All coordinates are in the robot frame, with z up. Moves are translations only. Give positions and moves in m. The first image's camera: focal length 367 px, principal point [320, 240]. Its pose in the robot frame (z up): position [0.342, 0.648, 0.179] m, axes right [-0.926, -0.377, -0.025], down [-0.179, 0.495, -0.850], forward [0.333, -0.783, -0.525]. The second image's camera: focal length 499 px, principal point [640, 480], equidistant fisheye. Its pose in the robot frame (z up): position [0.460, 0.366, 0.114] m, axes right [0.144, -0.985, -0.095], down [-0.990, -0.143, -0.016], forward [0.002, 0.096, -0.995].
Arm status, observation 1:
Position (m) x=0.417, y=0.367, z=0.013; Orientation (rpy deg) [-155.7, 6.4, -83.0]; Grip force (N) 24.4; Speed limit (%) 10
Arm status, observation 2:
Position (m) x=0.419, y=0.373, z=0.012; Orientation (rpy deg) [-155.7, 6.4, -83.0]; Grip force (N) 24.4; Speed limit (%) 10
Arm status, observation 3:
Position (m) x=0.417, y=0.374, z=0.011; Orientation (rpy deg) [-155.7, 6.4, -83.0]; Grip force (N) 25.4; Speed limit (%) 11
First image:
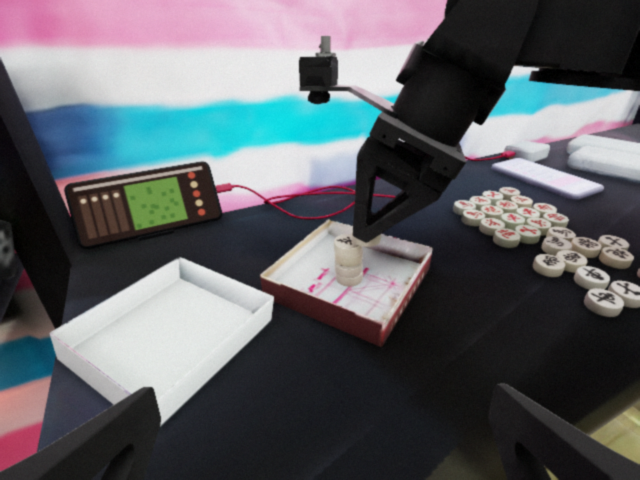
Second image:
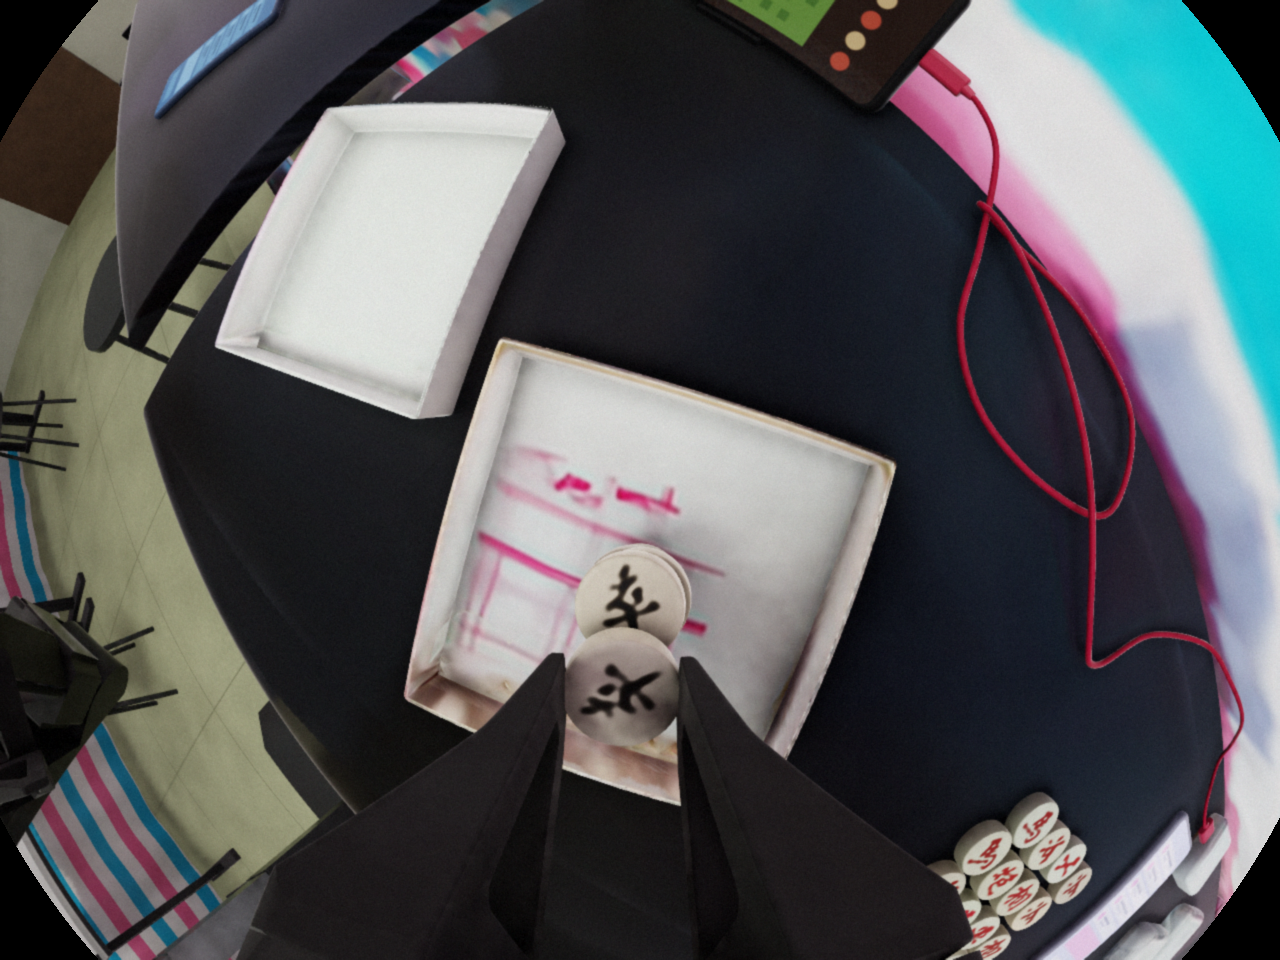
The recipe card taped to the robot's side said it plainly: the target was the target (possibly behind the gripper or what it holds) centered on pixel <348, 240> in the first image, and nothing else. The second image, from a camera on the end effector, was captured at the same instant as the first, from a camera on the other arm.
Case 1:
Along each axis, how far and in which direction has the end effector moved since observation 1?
x=0.000, y=0.007, z=-0.002
